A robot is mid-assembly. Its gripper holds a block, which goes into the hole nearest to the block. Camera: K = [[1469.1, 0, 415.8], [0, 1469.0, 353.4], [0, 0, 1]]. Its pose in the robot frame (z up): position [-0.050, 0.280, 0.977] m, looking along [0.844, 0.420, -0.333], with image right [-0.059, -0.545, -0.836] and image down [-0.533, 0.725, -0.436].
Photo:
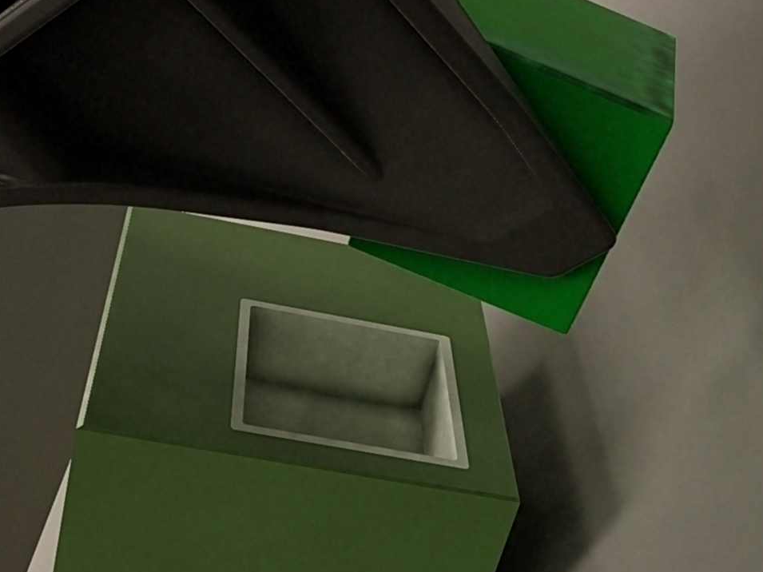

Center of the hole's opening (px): (348, 379)
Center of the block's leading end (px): (472, 239)
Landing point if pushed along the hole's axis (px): (417, 416)
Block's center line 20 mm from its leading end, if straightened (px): (505, 131)
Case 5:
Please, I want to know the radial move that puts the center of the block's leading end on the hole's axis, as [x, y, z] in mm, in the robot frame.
[8.4, 4.1, 11.9]
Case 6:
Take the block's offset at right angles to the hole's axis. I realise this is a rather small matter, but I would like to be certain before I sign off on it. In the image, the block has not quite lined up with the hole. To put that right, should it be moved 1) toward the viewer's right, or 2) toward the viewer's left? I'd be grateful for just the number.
2
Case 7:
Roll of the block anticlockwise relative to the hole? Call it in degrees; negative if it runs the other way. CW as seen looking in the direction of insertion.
-13
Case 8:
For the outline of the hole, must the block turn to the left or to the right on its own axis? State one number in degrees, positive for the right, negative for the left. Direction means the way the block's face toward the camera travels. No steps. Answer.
13
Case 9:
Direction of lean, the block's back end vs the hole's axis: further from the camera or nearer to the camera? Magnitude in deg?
1° nearer
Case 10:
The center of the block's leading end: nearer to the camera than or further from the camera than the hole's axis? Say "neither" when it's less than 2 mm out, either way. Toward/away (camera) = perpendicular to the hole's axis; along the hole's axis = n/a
Nearer
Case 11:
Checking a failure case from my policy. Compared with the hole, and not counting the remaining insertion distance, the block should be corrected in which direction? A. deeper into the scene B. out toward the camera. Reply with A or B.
A
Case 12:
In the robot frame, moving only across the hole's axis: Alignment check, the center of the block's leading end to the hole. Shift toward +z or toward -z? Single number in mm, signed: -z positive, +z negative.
-12
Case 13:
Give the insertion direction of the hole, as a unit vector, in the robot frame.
[0.00, 0.95, -0.32]
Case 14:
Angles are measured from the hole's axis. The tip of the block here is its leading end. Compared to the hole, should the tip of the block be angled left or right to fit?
Right.
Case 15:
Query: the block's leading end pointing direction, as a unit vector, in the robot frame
[0.04, 0.97, -0.23]
